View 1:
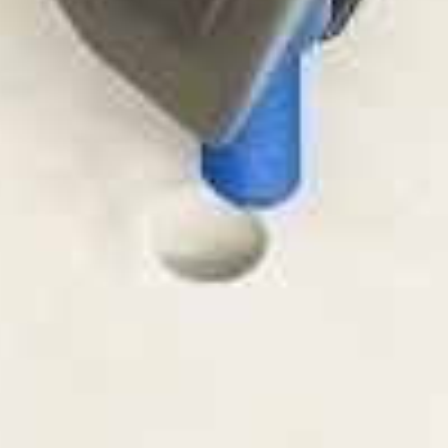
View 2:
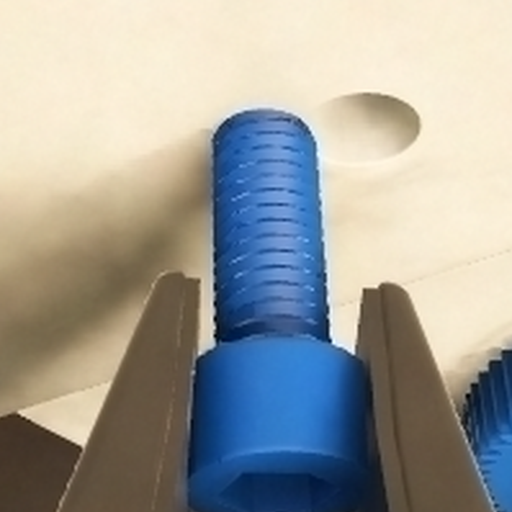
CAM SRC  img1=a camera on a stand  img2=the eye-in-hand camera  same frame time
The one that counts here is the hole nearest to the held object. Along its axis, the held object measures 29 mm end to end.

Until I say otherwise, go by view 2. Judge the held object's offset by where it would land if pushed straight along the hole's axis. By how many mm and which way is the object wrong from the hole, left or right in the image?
7.5 mm left
